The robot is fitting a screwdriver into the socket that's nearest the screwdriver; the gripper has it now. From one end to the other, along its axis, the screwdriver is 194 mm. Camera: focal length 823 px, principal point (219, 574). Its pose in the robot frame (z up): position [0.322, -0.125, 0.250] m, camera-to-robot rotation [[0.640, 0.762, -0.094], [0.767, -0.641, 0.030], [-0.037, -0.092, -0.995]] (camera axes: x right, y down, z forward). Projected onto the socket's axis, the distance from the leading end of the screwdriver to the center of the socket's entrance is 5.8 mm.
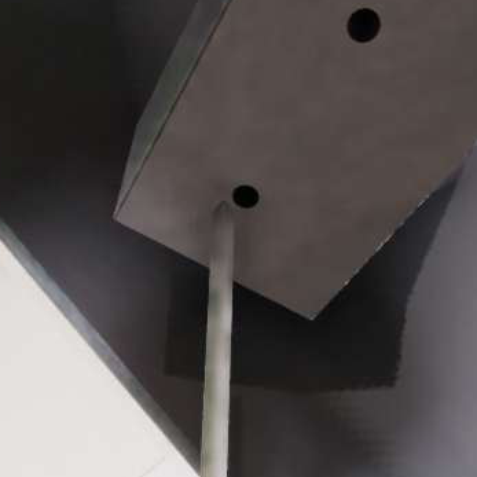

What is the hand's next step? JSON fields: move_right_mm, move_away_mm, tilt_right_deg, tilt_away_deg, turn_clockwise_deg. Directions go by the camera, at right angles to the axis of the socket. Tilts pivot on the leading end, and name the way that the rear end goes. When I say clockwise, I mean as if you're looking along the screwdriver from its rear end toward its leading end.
{"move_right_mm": 4.2, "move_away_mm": 1.3, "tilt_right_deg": -5, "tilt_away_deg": 0, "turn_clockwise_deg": 0}

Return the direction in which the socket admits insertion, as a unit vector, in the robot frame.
[-0.64, 0.67, -0.38]

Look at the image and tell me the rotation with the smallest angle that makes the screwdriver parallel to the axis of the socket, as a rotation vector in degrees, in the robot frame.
[1, -2, -5]

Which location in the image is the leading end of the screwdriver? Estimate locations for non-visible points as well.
(223, 207)

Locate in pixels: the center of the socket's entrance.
(245, 196)

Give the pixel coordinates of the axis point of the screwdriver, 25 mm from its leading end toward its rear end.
(220, 296)

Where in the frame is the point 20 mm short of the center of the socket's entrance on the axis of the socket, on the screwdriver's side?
(236, 263)

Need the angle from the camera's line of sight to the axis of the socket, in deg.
38

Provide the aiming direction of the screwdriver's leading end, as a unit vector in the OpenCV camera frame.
[0.03, -0.90, 0.44]

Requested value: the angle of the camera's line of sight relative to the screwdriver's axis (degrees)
40

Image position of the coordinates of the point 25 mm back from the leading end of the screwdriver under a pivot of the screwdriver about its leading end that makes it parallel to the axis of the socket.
(209, 294)

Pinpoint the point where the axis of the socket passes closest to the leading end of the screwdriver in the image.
(243, 215)

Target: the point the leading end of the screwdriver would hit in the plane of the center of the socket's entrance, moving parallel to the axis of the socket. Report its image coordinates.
(226, 188)
